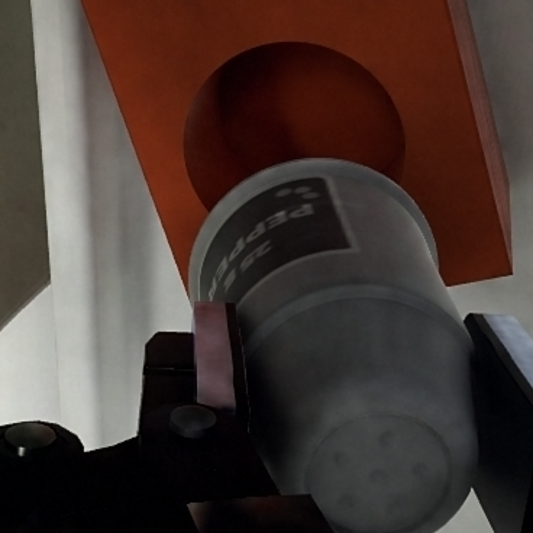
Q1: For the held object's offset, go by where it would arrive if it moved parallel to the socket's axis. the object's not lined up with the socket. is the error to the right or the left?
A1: to the right
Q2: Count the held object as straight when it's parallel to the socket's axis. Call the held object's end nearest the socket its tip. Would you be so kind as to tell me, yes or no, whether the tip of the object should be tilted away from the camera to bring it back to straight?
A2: No
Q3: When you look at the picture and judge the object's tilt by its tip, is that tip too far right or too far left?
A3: The tip is too far left.
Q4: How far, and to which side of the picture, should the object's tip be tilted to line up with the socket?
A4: 12° to the right
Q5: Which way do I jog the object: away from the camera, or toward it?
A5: toward
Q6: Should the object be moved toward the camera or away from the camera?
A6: toward the camera
